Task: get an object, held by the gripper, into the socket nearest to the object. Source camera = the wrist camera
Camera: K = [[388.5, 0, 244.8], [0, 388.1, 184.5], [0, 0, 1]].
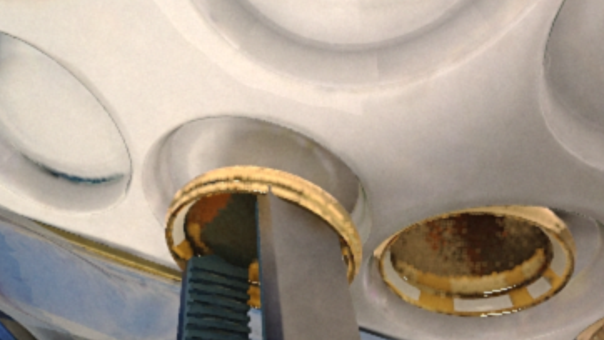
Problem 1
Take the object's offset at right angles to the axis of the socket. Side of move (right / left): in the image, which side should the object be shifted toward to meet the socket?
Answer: Left
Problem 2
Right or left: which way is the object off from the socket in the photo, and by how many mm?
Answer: Right, 6.7 mm
